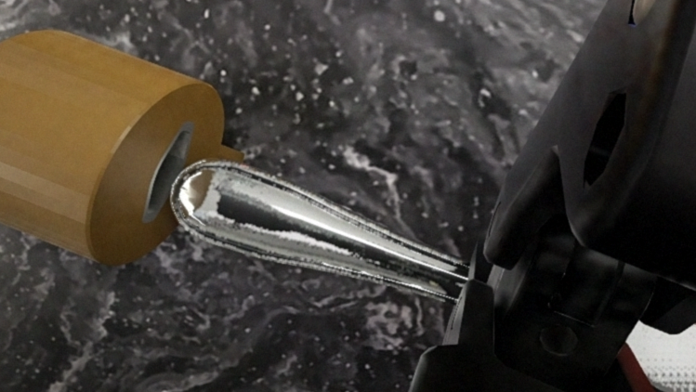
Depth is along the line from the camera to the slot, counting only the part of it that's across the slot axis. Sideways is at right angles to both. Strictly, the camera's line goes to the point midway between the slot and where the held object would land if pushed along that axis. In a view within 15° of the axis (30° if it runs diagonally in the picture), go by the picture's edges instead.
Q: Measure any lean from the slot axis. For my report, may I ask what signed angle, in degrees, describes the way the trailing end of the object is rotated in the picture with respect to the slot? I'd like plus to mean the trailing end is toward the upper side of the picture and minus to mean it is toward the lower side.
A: +2°
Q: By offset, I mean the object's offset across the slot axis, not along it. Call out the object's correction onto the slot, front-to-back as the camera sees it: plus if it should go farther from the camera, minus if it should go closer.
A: -1.9 mm
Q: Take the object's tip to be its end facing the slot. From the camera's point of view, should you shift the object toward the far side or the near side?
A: The near side
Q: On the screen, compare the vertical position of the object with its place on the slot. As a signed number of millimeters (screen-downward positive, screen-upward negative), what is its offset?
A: +2.4 mm
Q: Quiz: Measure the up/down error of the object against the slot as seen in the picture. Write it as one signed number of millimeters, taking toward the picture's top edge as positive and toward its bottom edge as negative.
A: -2.4 mm
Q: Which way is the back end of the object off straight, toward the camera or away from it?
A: Away from the camera, by 3°.
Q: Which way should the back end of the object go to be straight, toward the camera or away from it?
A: Toward the camera, by 3°.
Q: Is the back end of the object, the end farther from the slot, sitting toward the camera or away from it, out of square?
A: Away from it
